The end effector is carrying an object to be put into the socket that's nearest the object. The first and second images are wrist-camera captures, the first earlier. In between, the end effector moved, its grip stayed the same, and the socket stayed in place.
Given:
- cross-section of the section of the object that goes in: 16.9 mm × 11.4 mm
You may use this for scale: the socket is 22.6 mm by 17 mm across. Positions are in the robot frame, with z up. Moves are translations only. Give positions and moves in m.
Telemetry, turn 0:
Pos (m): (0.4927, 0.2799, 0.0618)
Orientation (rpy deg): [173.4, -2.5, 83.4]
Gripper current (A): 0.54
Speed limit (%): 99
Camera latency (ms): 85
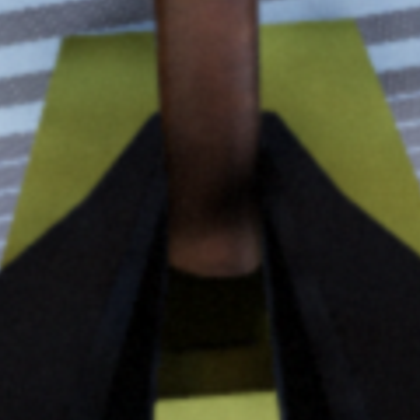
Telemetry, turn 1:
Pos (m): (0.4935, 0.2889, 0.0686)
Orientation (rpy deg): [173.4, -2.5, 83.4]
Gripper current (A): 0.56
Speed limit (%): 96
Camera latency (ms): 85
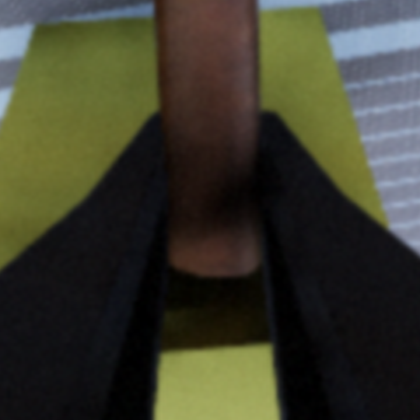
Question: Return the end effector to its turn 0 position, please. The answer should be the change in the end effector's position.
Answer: (-0.0008, -0.0090, -0.0068)
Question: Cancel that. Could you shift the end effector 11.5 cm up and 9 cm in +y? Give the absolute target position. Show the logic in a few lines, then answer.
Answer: Now at (0.4935, 0.2889, 0.0686)
Move by (0.0000, 0.0900, 0.1150)
x: 0.4935 + 0.0000 = 0.4935
y: 0.2889 + 0.0900 = 0.3789
z: 0.0686 + 0.1150 = 0.1836
=> (0.4935, 0.3789, 0.1836)
